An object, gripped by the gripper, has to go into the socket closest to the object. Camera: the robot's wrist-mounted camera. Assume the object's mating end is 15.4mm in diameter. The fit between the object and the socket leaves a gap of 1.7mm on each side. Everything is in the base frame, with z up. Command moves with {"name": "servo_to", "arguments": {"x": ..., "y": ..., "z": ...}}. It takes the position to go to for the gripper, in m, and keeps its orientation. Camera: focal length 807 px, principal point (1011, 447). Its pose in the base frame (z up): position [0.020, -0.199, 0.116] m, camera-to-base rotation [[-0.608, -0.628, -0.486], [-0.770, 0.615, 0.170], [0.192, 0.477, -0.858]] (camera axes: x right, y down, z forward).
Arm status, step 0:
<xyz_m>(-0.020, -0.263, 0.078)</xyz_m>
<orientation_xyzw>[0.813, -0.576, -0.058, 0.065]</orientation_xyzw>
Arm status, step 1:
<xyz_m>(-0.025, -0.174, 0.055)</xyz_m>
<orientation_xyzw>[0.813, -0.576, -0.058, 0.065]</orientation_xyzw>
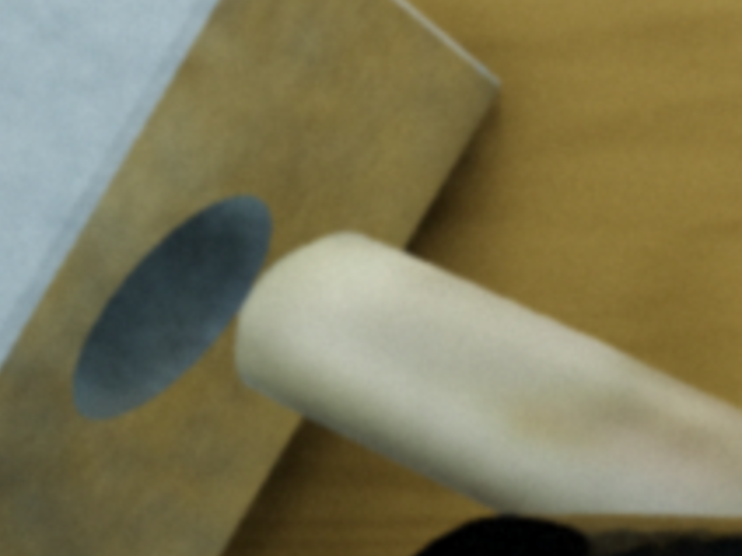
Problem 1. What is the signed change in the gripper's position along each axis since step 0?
(-0.005, 0.089, -0.023)

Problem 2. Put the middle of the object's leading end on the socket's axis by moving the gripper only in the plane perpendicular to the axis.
{"name": "servo_to", "arguments": {"x": -0.026, "y": -0.170, "z": 0.055}}
